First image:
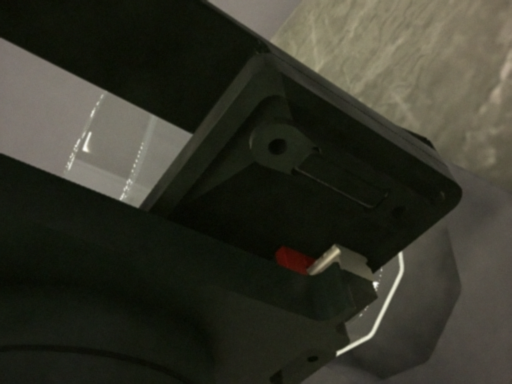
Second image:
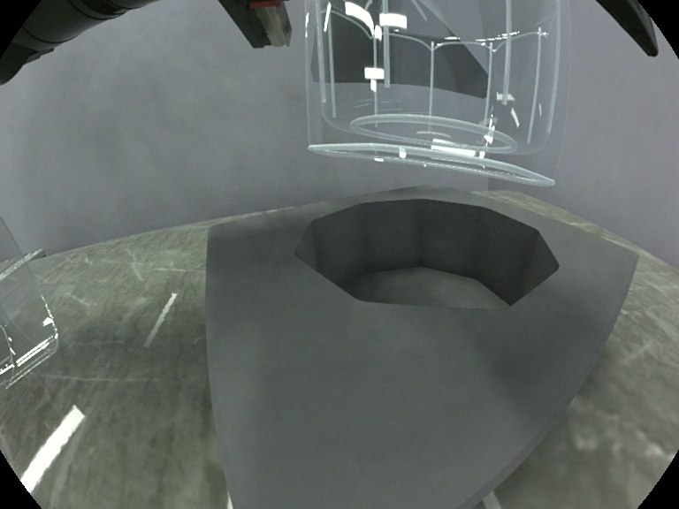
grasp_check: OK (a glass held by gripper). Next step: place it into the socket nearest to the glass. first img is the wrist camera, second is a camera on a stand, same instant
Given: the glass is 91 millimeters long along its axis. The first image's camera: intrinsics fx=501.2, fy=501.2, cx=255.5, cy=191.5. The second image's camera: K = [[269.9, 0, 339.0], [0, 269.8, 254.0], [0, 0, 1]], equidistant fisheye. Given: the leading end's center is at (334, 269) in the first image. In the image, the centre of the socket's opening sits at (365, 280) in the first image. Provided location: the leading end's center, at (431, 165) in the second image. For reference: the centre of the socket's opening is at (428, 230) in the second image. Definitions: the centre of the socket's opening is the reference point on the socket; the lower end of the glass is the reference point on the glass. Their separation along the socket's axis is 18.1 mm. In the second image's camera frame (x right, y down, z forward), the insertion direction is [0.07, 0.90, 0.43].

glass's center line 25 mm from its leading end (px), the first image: (279, 247)
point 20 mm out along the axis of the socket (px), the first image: (332, 268)
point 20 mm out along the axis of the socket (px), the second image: (429, 158)
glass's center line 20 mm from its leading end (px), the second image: (436, 93)
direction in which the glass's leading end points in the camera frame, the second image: [-0.07, 0.94, 0.33]
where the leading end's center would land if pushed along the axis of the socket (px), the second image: (429, 230)
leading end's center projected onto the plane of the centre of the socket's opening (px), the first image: (363, 280)
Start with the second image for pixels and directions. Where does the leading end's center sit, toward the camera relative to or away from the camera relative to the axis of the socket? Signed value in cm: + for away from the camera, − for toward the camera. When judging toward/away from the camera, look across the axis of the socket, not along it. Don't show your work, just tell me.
0.1
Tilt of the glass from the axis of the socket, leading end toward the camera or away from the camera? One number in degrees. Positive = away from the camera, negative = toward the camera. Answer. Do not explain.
-8
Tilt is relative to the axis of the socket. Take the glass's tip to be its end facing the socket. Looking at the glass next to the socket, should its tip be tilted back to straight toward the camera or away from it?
Its tip should be tilted back away from the camera.
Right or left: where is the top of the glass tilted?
right
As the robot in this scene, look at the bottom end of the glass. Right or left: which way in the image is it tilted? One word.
left
